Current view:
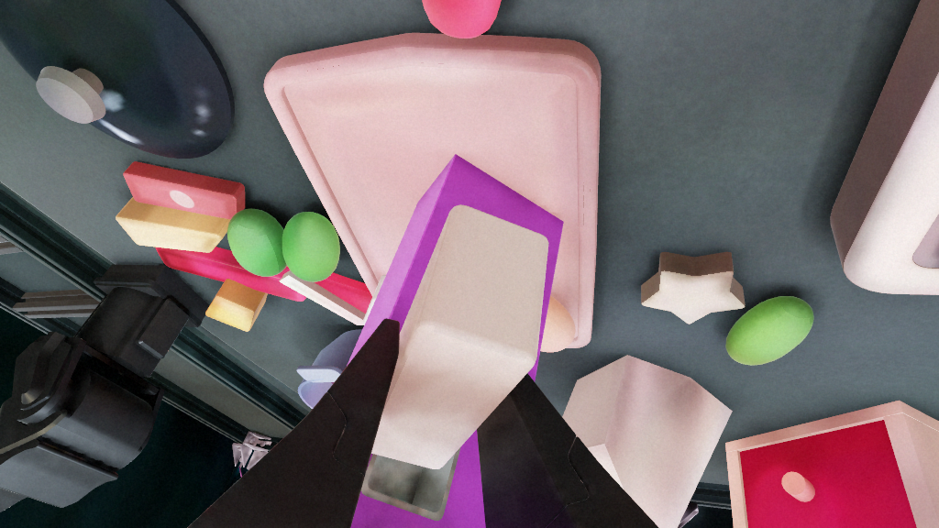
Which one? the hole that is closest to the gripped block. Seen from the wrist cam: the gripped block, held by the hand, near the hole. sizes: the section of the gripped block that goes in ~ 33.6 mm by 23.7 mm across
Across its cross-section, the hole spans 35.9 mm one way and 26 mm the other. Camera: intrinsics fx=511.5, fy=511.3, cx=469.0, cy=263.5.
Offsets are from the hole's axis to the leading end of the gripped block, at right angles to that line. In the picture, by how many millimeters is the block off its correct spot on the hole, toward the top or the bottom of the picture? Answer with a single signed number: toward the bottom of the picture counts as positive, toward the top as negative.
-11.2 mm
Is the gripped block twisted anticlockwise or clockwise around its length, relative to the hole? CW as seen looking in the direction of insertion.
anticlockwise
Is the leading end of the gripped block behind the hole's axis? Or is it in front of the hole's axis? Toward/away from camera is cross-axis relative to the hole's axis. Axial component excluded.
in front
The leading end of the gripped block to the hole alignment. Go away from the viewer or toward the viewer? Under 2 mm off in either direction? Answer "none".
away
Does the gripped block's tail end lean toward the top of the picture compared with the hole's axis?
yes
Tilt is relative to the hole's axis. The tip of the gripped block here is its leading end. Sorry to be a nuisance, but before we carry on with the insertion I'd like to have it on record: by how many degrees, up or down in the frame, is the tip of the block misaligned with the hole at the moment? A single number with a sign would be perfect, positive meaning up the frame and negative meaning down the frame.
-12°
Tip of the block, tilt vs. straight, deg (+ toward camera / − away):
-6°
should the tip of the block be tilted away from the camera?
no
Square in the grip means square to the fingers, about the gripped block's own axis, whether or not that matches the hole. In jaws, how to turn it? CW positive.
-7°
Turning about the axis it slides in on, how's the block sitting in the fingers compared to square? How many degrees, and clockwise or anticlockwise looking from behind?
7 degrees clockwise
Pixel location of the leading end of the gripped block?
(414, 408)
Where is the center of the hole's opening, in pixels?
(419, 446)
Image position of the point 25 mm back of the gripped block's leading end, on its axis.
(436, 374)
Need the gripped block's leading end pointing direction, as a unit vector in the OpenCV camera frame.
[-0.31, 0.58, 0.75]
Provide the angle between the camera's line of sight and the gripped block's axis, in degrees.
25
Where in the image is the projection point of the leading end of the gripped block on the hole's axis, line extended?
(445, 435)
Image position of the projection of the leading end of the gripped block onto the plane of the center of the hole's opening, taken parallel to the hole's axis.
(391, 421)
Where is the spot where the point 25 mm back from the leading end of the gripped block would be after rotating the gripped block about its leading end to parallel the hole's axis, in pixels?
(453, 387)
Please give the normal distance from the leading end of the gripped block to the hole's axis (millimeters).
12.7
